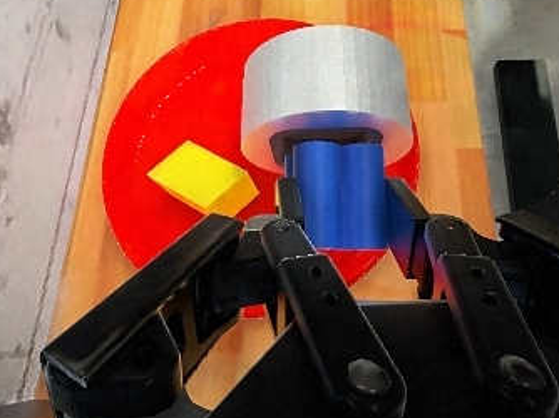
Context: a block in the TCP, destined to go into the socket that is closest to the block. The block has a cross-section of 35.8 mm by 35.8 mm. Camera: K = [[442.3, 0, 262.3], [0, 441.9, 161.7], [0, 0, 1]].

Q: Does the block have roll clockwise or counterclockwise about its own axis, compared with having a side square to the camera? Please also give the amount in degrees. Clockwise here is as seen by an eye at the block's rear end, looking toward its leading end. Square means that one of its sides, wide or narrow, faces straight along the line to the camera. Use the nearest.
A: clockwise, 17°
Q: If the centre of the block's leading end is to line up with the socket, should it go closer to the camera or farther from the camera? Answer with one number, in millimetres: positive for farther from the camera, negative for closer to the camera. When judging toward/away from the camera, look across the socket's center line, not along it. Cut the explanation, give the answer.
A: +9
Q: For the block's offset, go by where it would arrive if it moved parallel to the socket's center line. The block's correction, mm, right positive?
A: -3 mm
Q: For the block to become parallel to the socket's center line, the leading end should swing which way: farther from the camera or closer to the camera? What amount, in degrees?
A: farther, 9°
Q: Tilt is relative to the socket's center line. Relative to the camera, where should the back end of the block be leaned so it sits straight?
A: Toward the camera
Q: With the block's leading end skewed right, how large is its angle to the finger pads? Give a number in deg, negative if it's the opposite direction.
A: +1
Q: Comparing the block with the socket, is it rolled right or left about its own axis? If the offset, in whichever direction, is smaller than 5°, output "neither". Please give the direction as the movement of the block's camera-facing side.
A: right
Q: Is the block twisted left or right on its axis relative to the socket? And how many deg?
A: right, 15°
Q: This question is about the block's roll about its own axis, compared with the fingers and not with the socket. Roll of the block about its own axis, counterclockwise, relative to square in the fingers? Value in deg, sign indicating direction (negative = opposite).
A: -8
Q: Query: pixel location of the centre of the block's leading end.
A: (331, 152)
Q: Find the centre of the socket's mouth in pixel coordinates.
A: (325, 150)
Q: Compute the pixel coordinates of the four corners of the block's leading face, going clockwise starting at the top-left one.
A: (298, 140), (391, 144), (358, 162), (281, 159)
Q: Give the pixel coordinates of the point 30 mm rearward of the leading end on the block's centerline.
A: (333, 226)
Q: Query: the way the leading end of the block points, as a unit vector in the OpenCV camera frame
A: [0.01, -0.98, 0.20]
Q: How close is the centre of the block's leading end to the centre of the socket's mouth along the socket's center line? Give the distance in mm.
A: 5 mm
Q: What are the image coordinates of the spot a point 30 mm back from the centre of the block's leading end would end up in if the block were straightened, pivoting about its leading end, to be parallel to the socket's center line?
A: (334, 224)
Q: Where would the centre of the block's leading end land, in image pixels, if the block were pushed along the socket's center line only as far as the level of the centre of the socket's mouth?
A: (331, 142)
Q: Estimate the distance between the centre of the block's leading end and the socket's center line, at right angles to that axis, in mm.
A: 10 mm
